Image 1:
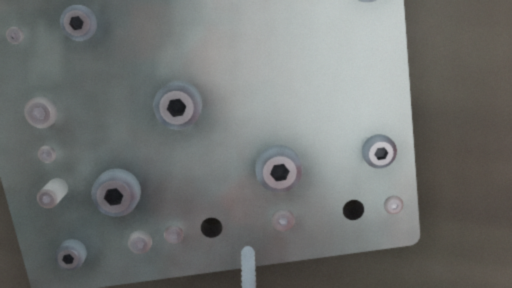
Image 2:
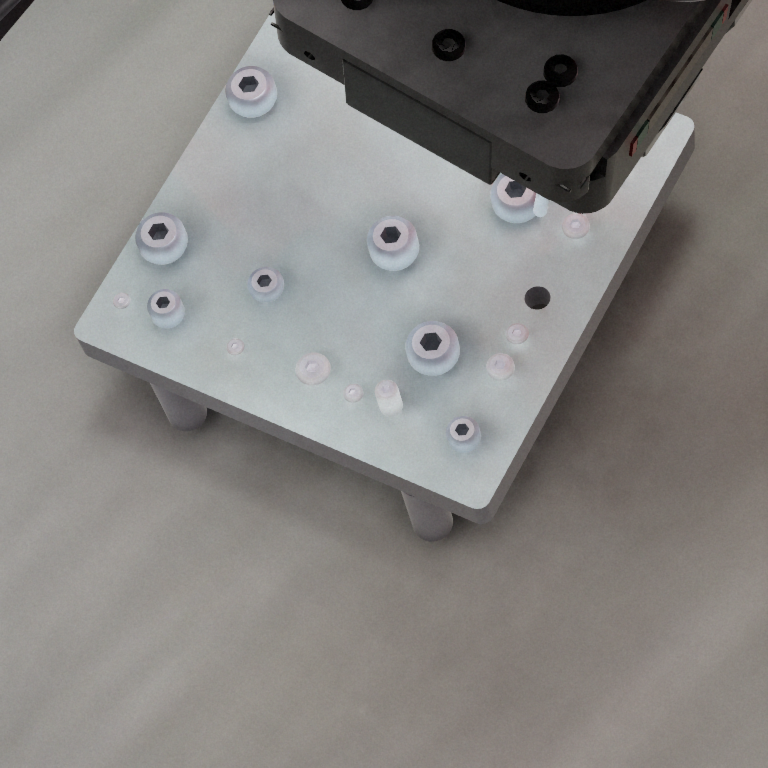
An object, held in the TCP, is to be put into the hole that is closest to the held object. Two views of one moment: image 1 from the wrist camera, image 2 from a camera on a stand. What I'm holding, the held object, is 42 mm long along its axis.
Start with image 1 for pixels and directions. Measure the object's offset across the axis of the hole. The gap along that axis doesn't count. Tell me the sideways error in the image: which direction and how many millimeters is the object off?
Right, 9.7 mm
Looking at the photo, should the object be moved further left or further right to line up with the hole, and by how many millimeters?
Further left, 9.7 mm
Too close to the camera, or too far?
Too close.
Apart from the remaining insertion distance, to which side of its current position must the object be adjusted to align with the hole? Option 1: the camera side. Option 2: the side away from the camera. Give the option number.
2
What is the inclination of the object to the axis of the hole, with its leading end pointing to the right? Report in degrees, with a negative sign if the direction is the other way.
0
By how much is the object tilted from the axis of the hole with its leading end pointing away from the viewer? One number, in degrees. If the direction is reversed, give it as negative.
-11
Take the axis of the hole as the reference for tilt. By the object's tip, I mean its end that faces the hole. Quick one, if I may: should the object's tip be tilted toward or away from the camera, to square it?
Away
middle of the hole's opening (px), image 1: (211, 227)
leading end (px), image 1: (247, 250)
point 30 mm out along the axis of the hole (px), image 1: (205, 279)
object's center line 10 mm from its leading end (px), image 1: (248, 278)
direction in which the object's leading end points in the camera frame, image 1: [-0.03, -0.44, 0.90]
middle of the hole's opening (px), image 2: (537, 297)
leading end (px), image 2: (539, 211)
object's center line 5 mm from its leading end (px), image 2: (541, 203)
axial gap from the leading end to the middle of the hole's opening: 22.9 mm
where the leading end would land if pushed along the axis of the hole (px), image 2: (548, 259)
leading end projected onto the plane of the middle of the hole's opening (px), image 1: (246, 215)
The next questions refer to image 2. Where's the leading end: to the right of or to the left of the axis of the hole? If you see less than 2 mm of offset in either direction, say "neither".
right
